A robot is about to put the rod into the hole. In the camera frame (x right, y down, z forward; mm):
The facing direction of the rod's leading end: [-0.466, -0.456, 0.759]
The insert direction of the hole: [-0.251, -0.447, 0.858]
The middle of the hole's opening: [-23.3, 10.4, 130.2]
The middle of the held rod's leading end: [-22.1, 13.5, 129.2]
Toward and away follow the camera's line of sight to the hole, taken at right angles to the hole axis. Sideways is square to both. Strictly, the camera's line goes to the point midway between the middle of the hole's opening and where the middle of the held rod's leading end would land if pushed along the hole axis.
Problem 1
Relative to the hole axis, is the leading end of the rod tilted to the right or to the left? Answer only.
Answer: left
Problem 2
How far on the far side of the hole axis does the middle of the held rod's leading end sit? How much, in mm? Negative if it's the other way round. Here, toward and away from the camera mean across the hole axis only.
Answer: 2
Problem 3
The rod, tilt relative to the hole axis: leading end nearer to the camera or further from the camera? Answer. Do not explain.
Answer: nearer
